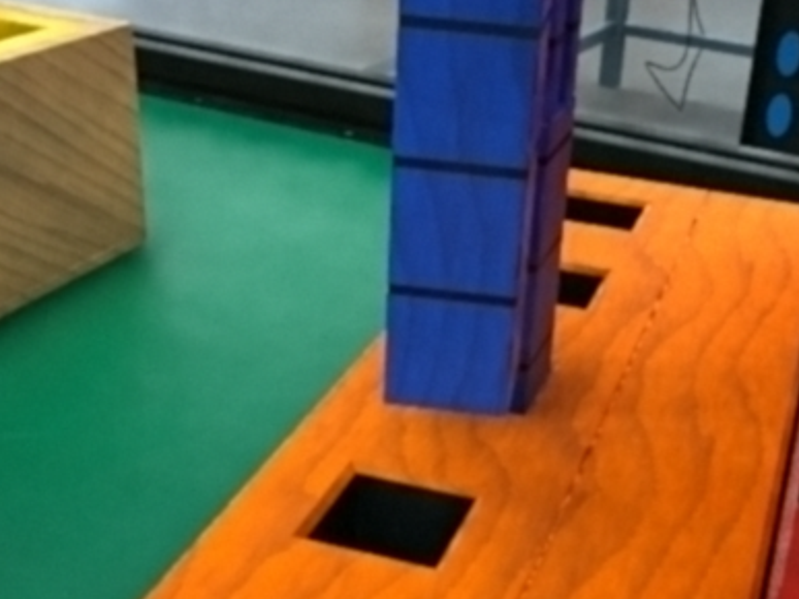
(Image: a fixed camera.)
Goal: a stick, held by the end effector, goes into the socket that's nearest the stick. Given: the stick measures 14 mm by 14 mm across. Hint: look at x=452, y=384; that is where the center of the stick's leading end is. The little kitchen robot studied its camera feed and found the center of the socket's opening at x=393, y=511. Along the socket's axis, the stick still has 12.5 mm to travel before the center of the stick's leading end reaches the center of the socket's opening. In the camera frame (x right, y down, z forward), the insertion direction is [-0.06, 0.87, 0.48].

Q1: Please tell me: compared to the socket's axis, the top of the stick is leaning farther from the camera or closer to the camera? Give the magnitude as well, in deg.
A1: 1.8° farther
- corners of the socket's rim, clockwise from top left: x=353, y=462, x=482, y=490, x=438, y=567, x=298, y=534

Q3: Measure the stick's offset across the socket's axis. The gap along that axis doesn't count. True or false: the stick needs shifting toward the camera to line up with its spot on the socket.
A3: True
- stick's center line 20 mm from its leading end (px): x=463, y=220

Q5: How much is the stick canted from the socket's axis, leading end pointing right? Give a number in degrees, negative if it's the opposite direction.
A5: -0.7
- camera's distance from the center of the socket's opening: 14.9 cm

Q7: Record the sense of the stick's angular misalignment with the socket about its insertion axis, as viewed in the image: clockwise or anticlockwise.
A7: anticlockwise

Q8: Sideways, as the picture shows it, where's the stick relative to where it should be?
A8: Too far right

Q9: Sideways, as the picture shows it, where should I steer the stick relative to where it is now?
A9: Further left
